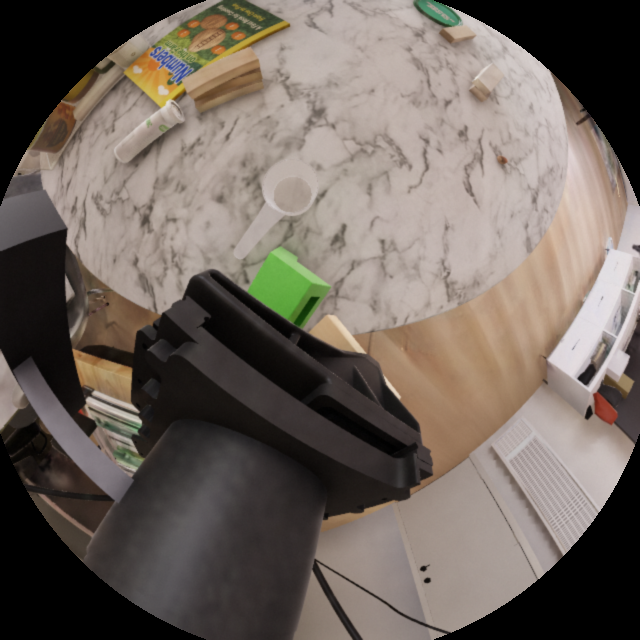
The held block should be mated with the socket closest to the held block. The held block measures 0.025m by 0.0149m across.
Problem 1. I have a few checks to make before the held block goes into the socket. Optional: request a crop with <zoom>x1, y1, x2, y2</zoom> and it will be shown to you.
<zoom>250, 270, 350, 370</zoom>
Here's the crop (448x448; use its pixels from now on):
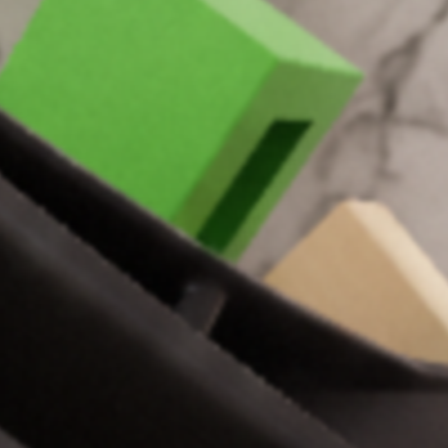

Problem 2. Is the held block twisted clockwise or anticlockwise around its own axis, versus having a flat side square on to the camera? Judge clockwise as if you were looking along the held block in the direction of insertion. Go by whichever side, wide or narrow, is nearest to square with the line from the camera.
anticlockwise
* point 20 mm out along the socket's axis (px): (338, 264)
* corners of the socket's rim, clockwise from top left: (274, 118), (314, 120), (222, 254), (175, 266)

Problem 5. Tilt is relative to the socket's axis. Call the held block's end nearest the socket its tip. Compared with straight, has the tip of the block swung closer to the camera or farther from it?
farther

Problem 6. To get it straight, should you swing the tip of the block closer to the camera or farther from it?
closer
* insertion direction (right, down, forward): [-0.77, -0.61, 0.21]
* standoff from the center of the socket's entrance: 15.9 mm
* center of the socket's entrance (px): (246, 191)
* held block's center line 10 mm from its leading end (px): (348, 300)
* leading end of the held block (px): (311, 252)
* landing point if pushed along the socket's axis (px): (236, 193)

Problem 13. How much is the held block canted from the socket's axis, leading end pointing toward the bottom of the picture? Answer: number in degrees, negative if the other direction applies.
-12.8

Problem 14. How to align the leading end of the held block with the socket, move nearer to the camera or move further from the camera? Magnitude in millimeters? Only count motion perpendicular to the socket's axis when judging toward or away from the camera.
Can't tell exactly from this view: somewhere between 3.0 mm nearer and 9.0 mm further. I'd look again from closer, or from another side.
